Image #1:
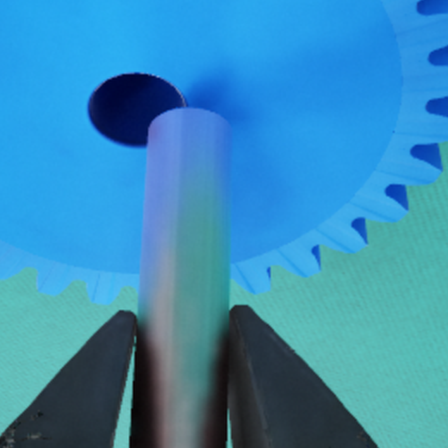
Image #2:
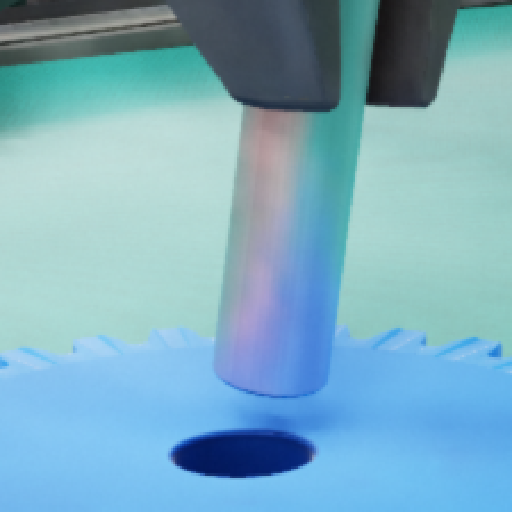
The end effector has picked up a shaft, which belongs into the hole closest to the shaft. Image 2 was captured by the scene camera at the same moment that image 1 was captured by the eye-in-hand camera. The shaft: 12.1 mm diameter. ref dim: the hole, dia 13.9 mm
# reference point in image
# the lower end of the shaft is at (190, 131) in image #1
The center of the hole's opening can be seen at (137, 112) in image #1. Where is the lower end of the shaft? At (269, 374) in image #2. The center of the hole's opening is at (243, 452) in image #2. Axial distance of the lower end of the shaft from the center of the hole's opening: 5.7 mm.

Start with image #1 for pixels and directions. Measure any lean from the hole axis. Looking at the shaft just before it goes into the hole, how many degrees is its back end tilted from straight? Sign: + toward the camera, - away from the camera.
-10°

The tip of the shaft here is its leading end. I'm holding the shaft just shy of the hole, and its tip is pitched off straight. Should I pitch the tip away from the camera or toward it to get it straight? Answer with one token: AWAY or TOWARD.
AWAY

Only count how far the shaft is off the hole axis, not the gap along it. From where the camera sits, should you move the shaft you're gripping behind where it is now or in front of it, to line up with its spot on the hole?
Behind

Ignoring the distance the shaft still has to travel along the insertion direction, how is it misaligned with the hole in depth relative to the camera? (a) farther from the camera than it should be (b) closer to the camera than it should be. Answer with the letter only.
b

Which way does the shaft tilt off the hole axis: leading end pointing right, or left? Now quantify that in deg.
right, 1 deg
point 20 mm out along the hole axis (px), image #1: (131, 212)
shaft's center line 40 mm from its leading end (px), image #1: (180, 390)
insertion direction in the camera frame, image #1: [0.04, -0.80, 0.60]
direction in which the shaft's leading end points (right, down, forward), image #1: [0.05, -0.89, 0.45]
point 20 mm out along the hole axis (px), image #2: (237, 258)
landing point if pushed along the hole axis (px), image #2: (271, 427)
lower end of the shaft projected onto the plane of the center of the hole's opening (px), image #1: (191, 104)
